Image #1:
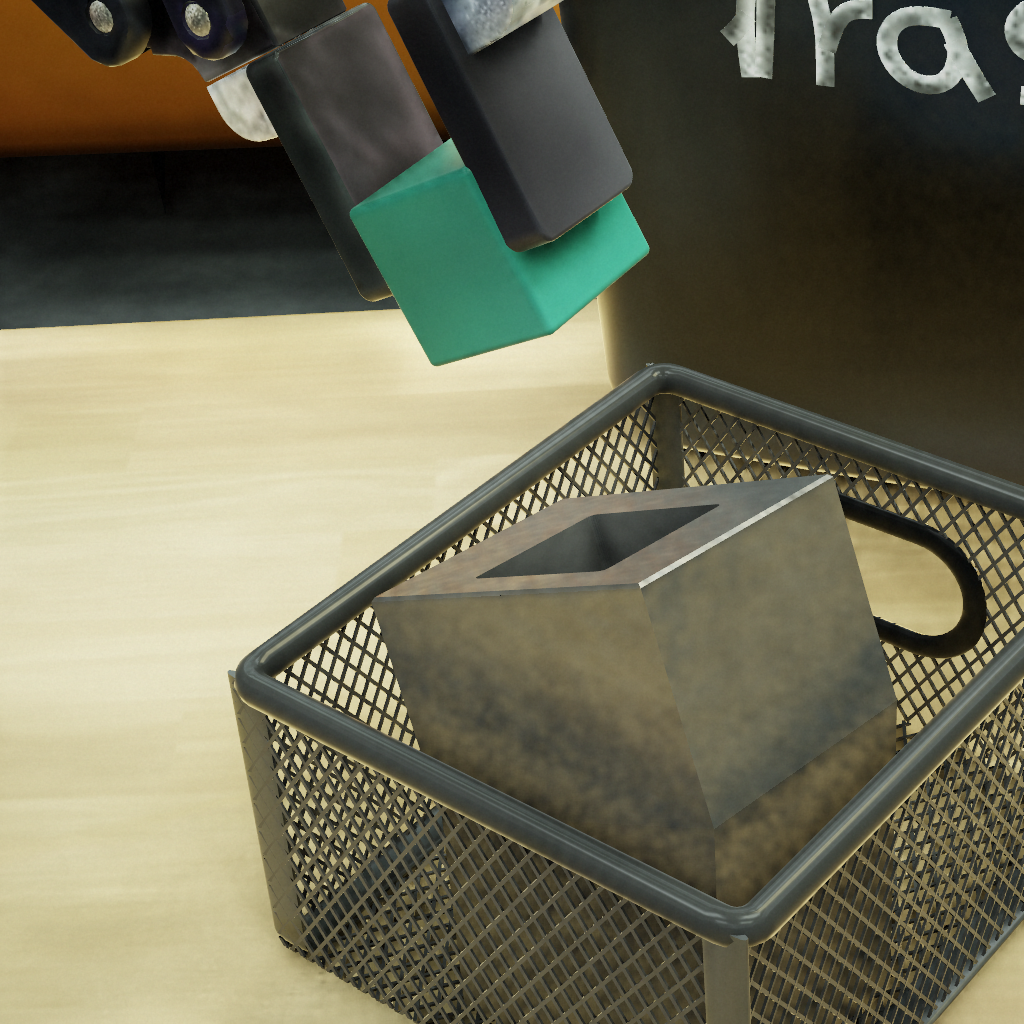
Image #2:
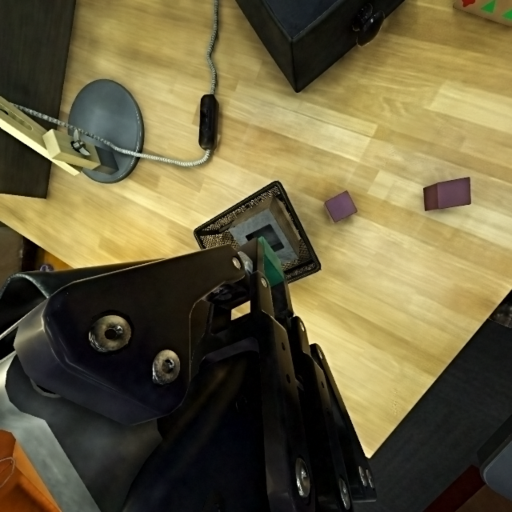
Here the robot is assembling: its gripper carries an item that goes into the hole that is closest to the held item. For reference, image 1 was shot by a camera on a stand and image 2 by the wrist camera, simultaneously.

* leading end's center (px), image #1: [542, 310]
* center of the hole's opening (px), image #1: [597, 541]
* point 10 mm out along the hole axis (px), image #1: [577, 477]
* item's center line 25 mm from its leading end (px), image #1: [458, 154]
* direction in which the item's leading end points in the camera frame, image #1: [0.47, 0.84, 0.27]
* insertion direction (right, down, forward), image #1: [0.29, 0.94, 0.20]
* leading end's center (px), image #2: [257, 256]
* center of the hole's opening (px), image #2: [264, 241]
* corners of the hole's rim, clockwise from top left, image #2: [244, 236], [270, 223], [284, 247], [260, 258]
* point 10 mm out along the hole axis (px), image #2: [263, 247]
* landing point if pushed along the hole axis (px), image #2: [264, 234]
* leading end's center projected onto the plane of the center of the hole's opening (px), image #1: [615, 547]

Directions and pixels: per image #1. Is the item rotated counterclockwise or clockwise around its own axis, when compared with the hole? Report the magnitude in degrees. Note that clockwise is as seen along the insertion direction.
counterclockwise, 1.5°

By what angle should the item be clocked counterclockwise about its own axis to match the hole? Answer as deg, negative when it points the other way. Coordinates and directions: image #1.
-1.5

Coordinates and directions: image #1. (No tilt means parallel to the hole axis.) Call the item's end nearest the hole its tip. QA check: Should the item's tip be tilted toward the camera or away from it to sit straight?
The tip should be tilted 5.0° toward the camera.

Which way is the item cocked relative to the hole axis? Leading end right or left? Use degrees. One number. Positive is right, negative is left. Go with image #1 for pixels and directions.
+11.0

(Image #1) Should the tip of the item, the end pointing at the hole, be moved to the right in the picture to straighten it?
No

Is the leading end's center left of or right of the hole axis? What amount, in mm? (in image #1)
right, 2 mm

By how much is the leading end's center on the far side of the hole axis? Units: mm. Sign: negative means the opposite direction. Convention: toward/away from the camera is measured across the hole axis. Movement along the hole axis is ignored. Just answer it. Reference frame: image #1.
-7
